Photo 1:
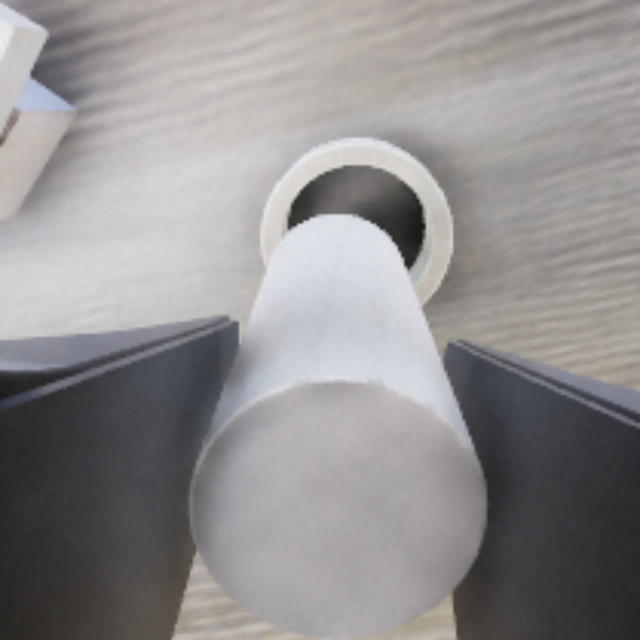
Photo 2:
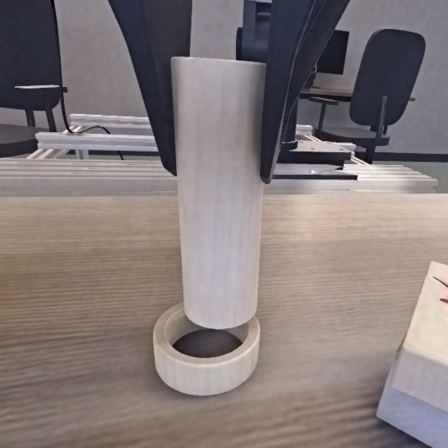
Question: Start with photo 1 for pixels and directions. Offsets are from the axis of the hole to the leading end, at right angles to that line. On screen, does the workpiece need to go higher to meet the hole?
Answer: Yes
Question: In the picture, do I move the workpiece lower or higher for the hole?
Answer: Move it higher in the picture.
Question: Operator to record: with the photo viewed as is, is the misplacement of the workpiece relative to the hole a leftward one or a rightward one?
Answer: Leftward
